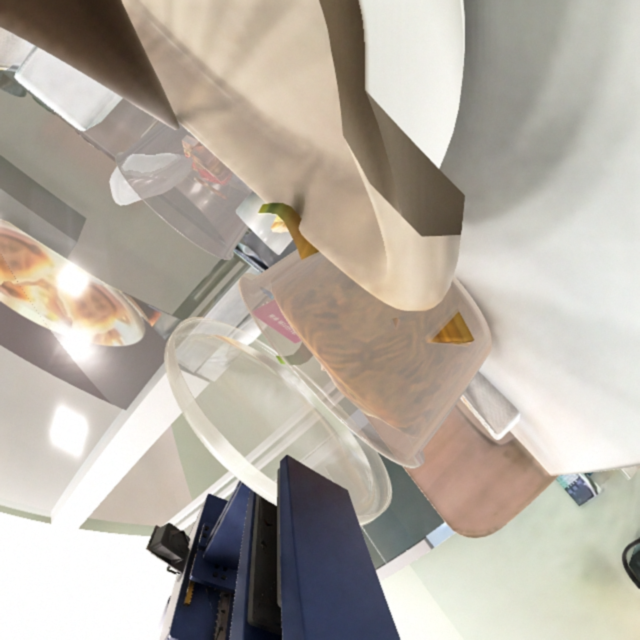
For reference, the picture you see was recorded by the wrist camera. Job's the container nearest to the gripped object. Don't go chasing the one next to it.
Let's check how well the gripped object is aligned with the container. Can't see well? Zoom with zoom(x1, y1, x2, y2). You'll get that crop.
zoom(70, 230, 450, 610)
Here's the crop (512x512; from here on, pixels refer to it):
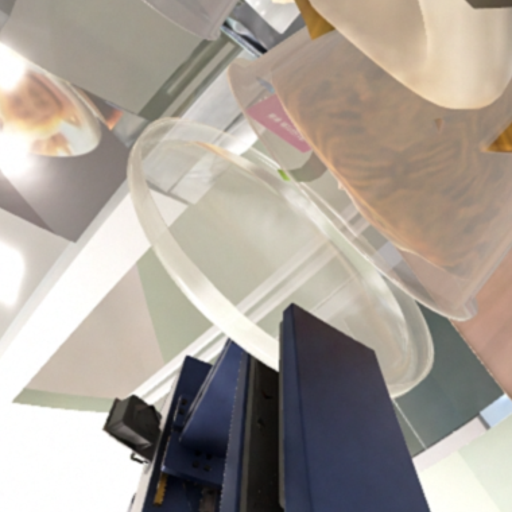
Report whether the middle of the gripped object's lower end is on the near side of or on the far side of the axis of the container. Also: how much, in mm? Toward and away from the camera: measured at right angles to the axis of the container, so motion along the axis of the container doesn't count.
Hard to tell from this view: somewhere between 17.0 mm to the near side and 5.0 mm to the near side. I'd look again from closer, or from another side.
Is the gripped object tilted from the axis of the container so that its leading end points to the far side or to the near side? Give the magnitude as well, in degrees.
0°
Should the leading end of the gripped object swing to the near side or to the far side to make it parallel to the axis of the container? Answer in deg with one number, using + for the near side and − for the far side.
0
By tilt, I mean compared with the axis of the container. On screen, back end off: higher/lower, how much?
Lower, 5°
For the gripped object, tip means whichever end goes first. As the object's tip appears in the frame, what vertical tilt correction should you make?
Tip tilted down
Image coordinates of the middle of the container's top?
(356, 185)
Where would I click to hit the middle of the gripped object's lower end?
(299, 236)
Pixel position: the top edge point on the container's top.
(244, 65)
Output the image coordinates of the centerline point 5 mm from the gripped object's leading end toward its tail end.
(291, 246)
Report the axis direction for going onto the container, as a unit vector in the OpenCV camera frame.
[0.71, -0.70, -0.10]
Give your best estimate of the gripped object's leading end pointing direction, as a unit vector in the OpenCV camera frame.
[0.65, -0.76, -0.09]
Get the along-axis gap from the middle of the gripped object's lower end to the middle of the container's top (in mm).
25.6 mm
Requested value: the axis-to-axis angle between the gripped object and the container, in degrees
5°
